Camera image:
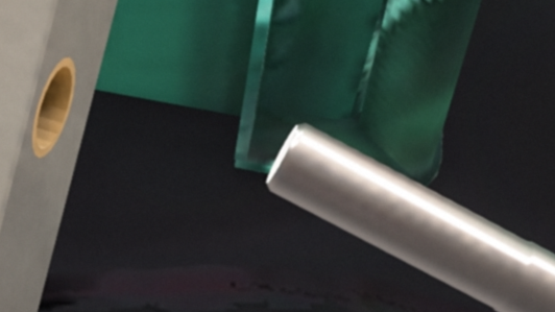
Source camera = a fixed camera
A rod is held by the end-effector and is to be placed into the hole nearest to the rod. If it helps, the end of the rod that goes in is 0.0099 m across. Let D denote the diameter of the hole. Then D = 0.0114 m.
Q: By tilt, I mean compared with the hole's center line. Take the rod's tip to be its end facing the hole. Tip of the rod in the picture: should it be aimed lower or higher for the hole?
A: lower
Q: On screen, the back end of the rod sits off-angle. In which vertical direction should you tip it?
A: Up
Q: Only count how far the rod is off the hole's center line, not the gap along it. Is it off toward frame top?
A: Yes
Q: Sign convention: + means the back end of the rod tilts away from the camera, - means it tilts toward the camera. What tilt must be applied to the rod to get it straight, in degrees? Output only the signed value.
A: -12
